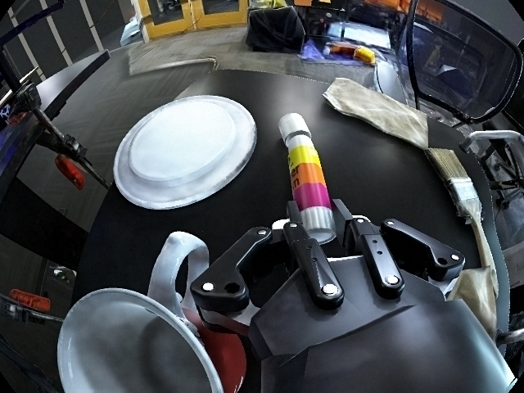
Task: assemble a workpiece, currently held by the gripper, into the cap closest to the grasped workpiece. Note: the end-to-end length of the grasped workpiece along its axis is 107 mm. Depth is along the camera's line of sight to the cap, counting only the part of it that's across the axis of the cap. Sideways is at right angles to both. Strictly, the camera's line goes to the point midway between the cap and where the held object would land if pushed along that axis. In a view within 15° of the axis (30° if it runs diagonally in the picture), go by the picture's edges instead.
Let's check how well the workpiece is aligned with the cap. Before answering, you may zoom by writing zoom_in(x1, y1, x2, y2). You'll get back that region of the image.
zoom_in(250, 130, 360, 240)
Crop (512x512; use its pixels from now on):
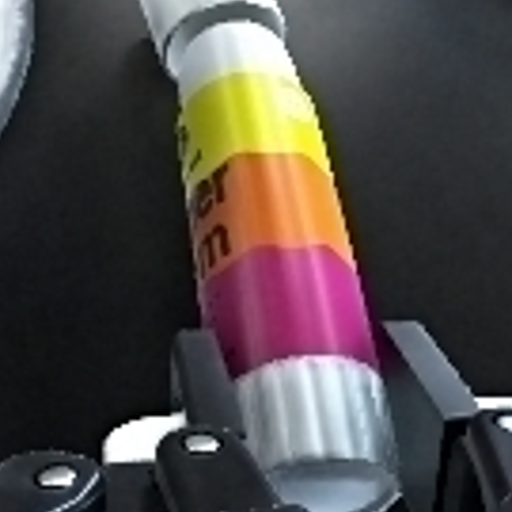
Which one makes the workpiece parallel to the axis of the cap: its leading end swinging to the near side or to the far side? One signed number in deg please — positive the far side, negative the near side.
-9
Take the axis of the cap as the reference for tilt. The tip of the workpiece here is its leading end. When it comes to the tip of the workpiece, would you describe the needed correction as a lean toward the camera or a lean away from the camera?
Toward
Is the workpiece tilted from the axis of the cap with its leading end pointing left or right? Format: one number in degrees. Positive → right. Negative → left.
7
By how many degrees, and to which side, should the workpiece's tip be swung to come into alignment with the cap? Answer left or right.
7 degrees, left
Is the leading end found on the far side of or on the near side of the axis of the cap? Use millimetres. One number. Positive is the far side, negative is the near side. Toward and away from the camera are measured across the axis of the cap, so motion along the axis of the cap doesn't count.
-3.0
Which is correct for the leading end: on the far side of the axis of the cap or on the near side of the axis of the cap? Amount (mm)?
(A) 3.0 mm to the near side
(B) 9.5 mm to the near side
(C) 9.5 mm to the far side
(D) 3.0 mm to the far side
A
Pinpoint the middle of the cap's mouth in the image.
[224, 46]
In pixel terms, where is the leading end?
[233, 62]
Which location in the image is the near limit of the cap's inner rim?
[207, 7]
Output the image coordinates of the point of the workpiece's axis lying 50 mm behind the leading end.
[267, 229]
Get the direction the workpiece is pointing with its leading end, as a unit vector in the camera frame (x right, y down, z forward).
[-0.01, -0.80, 0.60]
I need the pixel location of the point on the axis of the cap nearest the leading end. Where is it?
[234, 70]
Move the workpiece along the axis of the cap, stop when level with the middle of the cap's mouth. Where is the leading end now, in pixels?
[222, 37]
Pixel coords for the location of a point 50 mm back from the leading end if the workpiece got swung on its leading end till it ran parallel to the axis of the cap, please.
[304, 242]
